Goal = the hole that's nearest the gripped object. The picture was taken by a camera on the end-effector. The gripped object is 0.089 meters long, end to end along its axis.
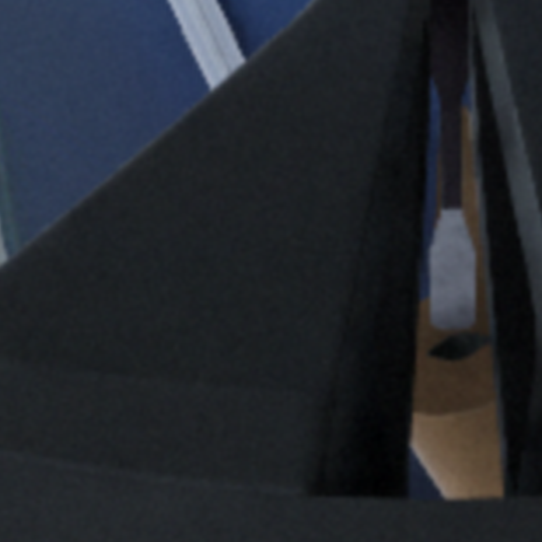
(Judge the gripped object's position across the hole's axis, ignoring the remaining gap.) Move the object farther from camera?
No

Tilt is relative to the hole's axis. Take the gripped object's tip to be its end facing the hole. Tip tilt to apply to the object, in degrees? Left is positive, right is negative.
-16°

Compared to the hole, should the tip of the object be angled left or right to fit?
Right.

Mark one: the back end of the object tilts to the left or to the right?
right

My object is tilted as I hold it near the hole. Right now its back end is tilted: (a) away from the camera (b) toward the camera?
b

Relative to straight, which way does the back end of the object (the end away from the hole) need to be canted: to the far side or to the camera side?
Far side
